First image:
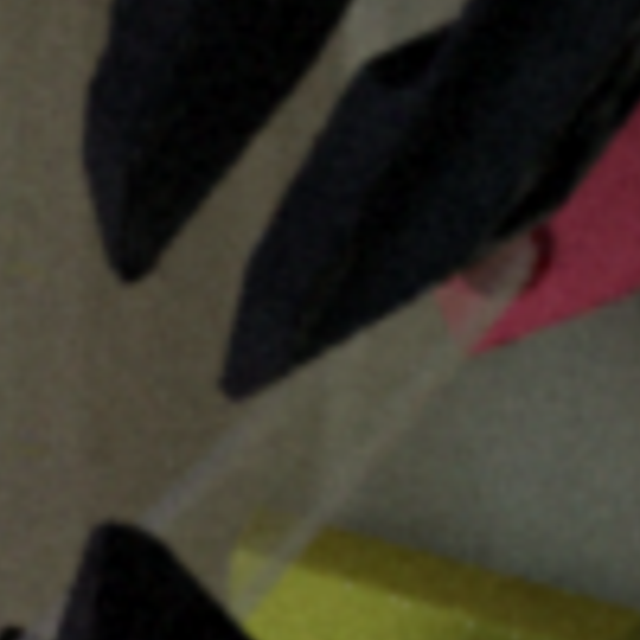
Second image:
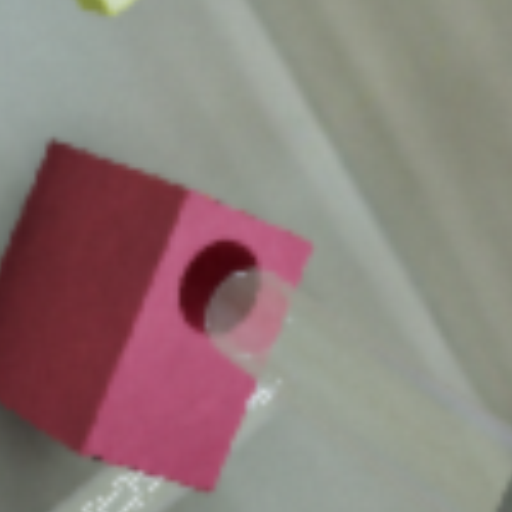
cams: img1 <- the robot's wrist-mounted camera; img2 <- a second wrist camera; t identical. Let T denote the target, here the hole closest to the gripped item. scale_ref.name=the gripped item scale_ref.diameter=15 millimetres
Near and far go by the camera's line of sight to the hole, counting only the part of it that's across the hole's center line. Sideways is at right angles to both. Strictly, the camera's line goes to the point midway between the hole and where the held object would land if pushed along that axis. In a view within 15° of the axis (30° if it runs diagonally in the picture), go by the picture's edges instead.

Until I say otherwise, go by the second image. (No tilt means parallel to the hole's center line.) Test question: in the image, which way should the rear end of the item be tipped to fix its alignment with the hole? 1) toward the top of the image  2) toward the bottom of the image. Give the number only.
1
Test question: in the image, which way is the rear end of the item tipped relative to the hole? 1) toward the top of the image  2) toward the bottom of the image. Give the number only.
2
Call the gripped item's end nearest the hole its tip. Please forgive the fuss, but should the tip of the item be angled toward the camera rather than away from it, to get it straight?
Yes
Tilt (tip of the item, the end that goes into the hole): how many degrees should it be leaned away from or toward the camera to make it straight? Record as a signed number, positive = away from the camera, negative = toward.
-14°
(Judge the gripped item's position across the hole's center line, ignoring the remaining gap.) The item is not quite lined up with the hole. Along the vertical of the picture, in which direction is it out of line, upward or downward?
Downward
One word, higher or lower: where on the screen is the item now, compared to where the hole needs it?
lower
